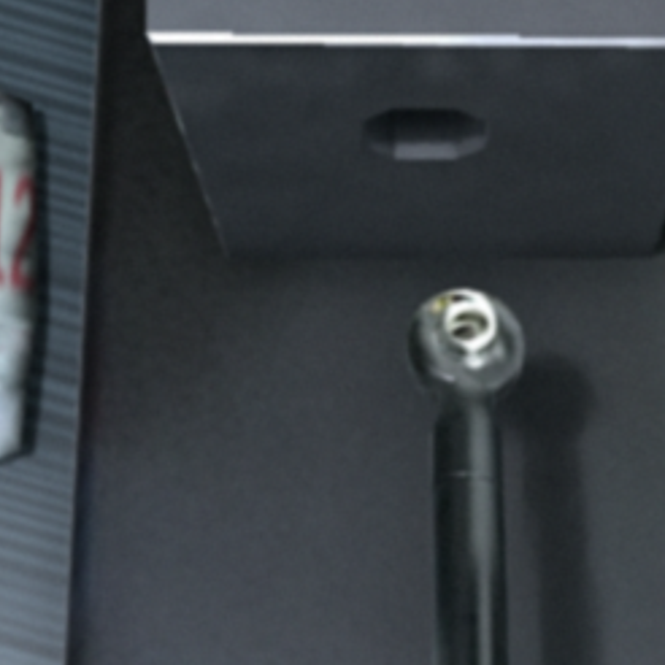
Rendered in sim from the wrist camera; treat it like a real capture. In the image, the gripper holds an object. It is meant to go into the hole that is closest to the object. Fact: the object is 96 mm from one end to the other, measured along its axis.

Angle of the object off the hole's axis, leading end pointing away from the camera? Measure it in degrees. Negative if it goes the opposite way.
11

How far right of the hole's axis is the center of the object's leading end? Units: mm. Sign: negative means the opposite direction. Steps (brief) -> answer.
Leading end at (463, 299), hole at (424, 134)
Gap along the axis ≈ 17.9 mm
Pushed straight in, it lands at (457, 104)
Its miss has a component of 33.8 px right
Scale that way ≈ 11.39 px/mm
Offset = 33.8 / 11.39 = 3.0 mm
So: 3.0

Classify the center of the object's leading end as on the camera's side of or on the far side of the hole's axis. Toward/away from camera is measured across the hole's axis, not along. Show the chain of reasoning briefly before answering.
Leading end at (463, 299), hole at (424, 134)
Gap along the axis ≈ 17.9 mm
Pushed straight in, it lands at (457, 104)
Its miss has a component of 30.6 px towards the camera
Scale that way ≈ 6.11 px/mm
Offset = 30.6 / 6.11 = 5.0 mm
So: Camera's side

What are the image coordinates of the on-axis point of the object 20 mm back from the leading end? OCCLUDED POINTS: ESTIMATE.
(468, 514)

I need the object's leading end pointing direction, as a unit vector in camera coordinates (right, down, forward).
[-0.04, -0.93, 0.36]

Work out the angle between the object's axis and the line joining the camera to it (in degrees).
56

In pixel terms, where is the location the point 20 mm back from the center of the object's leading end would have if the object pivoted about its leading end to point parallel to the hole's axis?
(469, 530)
